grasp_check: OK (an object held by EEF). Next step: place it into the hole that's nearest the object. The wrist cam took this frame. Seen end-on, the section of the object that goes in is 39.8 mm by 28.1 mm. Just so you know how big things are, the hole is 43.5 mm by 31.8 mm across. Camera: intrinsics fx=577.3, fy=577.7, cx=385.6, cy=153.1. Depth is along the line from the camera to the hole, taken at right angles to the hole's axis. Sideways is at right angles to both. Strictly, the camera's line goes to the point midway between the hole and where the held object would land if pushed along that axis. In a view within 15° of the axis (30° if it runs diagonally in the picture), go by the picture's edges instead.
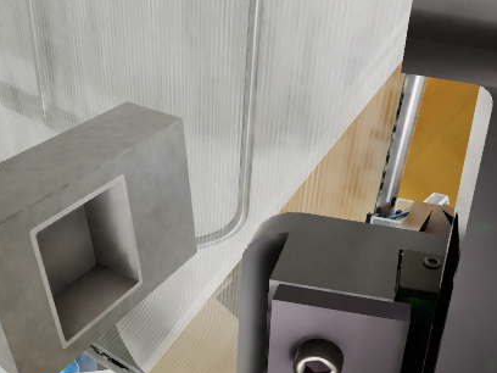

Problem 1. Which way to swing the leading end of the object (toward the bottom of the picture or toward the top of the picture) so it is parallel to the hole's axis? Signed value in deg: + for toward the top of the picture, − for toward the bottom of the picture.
3
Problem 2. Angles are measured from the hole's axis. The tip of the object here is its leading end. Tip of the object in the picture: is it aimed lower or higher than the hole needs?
lower
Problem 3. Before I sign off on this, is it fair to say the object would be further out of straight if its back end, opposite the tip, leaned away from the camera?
Yes
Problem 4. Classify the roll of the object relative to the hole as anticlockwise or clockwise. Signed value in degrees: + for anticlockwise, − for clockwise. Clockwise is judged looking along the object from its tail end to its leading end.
-21
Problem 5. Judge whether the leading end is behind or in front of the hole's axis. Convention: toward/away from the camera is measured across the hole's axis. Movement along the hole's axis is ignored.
behind
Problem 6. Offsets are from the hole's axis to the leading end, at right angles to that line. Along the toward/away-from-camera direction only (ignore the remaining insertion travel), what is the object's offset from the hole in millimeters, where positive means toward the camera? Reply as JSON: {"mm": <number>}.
{"mm": -2.1}
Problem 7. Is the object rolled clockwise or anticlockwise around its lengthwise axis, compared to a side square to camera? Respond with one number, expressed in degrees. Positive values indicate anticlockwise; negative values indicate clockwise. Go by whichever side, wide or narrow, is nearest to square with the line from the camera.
20
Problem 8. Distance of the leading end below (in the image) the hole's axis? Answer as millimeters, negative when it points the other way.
-30.2
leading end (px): x=371, y=255
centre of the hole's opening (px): x=93, y=260
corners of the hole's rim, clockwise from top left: x=34, y=233, x=121, y=180, x=139, y=281, x=65, y=343
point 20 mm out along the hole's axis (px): x=143, y=281
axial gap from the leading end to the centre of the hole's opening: 85.7 mm
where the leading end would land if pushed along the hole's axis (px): x=140, y=176
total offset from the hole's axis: 30.3 mm
